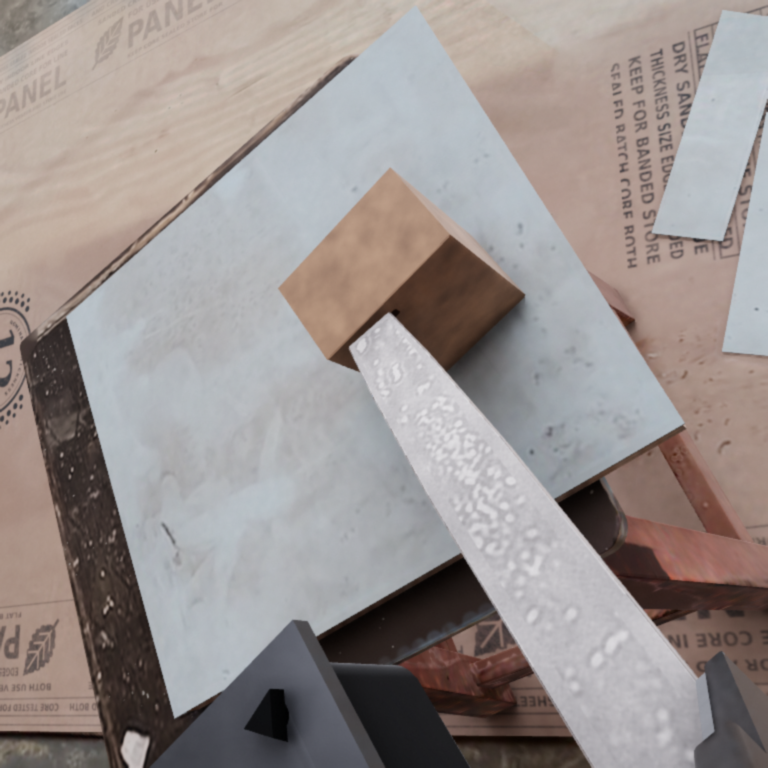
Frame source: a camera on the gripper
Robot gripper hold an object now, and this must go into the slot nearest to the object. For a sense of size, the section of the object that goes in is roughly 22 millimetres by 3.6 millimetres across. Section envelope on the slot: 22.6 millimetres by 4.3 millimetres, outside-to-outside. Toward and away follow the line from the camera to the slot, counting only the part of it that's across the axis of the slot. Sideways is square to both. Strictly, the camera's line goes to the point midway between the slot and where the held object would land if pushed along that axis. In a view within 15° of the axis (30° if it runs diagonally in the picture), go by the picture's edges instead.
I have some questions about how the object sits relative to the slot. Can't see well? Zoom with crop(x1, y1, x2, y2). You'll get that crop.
crop(220, 200, 470, 450)
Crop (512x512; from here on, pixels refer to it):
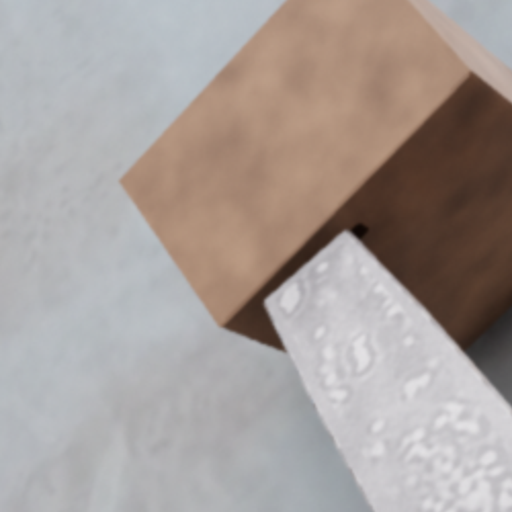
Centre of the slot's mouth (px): (320, 270)
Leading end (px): (309, 270)
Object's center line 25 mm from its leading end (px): (363, 346)
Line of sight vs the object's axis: 37 deg
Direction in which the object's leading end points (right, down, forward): [-0.36, -0.54, 0.76]
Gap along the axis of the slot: 3.3 mm
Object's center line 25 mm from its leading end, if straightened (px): (385, 373)
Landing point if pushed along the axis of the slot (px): (299, 257)
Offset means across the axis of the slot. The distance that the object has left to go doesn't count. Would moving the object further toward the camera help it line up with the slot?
No
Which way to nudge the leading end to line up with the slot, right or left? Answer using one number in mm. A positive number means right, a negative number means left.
1.6
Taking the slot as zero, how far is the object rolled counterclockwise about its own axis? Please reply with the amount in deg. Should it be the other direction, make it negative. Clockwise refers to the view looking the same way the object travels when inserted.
-9
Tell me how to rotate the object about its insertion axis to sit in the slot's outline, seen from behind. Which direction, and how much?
Counterclockwise, 9 degrees
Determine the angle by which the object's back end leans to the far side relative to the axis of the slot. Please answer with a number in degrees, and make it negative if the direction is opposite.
-21
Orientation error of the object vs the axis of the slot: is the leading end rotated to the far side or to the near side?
Far side
